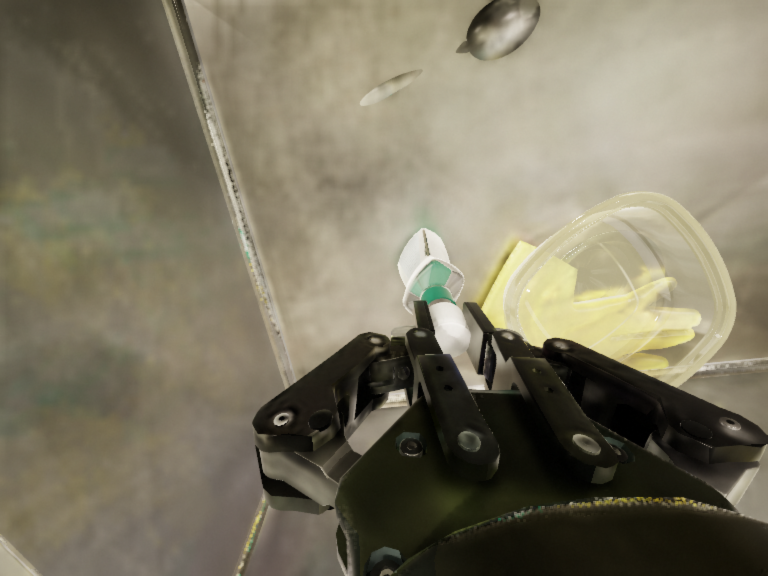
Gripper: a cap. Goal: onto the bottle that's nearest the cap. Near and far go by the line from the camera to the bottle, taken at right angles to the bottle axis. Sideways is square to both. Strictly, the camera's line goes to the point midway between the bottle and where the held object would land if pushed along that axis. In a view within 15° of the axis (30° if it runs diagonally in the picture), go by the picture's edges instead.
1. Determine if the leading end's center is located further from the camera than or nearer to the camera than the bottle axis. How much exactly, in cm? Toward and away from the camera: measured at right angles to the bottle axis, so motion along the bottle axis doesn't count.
nearer, 0.23 cm
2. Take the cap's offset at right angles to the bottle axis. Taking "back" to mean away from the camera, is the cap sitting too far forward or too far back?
too far forward
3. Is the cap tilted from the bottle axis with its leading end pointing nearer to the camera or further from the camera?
nearer
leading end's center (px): [442, 319]
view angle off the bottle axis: 29°
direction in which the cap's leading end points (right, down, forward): [0.00, -0.49, 0.87]
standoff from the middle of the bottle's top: 1.22 cm
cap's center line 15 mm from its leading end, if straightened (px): [447, 334]
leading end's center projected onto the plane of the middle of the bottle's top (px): [438, 309]
